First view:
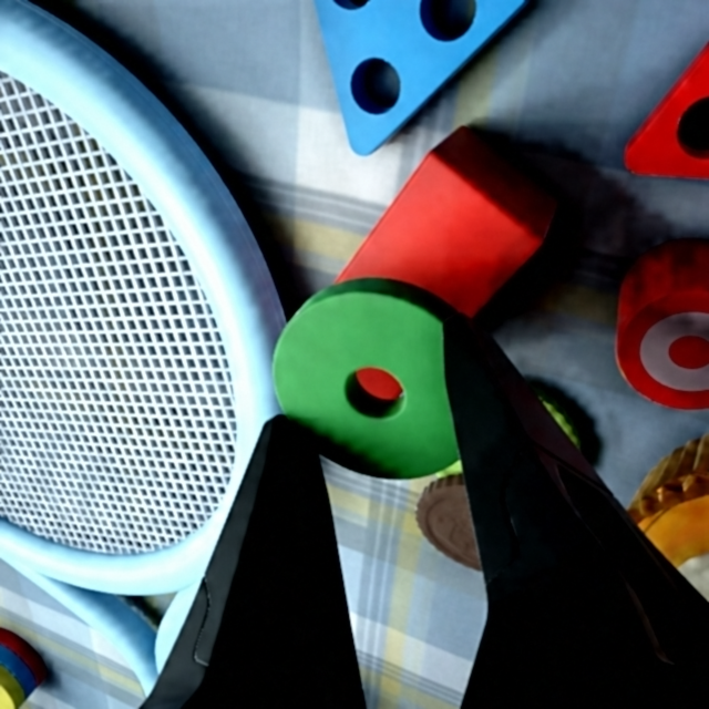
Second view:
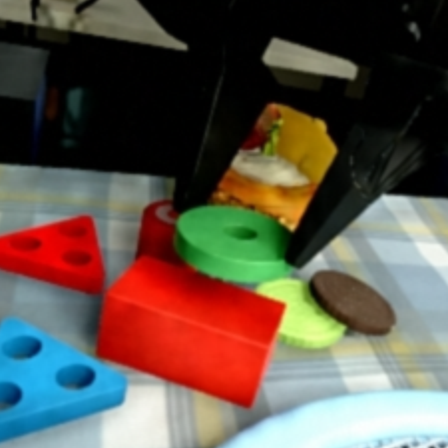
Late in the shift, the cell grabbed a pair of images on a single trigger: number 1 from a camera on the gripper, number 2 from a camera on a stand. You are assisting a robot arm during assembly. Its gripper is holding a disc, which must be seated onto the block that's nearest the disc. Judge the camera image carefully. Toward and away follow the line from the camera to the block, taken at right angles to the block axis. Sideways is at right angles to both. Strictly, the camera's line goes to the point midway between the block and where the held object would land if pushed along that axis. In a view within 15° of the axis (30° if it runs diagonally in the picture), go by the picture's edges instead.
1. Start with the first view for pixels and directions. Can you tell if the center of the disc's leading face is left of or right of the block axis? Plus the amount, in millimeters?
right, 6.1 mm
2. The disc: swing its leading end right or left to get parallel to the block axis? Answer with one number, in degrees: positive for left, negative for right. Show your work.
Leading end at (384, 373)
10 mm back along its center line: (371, 399)
If it were straight, that would be at (368, 398)
The difference has a component of 3.3 px right
At about 5.12 px/mm, that's 3.3 / 5.12 = 0.6 mm
Its back end leans asin(0.6 / 10) = 3° that way, so its leading end points left
Final answer: -3
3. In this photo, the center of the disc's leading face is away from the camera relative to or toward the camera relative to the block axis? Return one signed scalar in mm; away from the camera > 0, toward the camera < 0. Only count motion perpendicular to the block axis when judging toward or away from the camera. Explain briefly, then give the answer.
The first view: leading end at (384, 373), block at (404, 296)
The second view: leading end at (235, 251), block at (201, 297)
Let g be the gap along the axis, d the offset away from the first view's camera, and s the offset to the right in the first view
s ≈ 6.1 mm
In the first view it looks 15.2 mm out along the axis: 0.49 g + 0.87 d - 0.04 s = 15.2
In the second view it looks 17.8 mm out along the axis: 0.82 g - 0.08 d + 0.56 s = 17.8
Solving: g = 18.3 mm, d = 7.5 mm
Final answer: 7.5
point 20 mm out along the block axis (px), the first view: (374, 336)
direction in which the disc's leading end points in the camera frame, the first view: [0.29, -0.49, 0.82]
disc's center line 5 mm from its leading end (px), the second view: (238, 238)
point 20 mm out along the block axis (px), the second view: (212, 249)
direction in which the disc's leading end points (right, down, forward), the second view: [-0.25, 0.91, 0.33]
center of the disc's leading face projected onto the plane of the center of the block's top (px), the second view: (225, 293)
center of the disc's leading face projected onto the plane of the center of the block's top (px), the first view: (410, 334)
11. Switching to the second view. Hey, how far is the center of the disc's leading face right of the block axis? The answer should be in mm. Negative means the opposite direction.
8.1
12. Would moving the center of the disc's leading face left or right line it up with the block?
left
